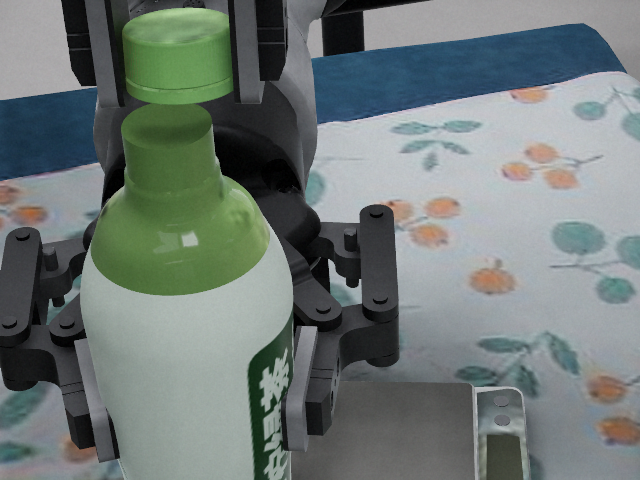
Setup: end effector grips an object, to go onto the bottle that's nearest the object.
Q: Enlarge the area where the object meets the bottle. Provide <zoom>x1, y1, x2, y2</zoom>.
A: <zoom>70, 0, 320, 250</zoom>
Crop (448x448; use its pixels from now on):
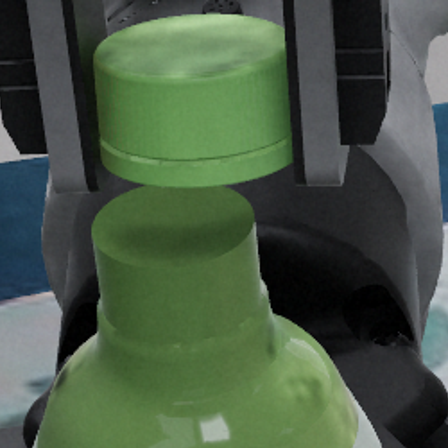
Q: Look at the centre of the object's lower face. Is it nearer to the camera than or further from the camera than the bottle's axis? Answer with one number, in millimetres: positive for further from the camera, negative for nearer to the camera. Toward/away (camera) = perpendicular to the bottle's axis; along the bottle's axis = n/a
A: -7.1
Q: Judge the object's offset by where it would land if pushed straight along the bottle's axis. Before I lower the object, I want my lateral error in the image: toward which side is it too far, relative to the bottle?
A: The right.
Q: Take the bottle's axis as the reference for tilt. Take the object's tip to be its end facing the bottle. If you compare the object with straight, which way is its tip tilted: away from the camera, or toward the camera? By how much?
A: Toward the camera, 10 degrees
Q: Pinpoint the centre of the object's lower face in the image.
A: (203, 151)
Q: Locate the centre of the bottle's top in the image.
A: (173, 222)
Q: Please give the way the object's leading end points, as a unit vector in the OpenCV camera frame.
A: [0.04, 0.89, 0.44]
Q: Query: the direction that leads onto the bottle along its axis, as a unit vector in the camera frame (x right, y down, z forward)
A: [0.05, 0.80, 0.60]
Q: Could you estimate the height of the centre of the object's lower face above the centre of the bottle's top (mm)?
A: 16.2 mm
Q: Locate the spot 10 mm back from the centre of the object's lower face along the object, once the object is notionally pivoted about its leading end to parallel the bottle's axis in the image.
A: (196, 92)
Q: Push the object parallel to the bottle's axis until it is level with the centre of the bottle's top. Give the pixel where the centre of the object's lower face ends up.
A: (214, 242)
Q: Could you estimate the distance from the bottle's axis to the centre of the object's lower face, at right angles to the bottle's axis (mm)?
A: 9.2 mm
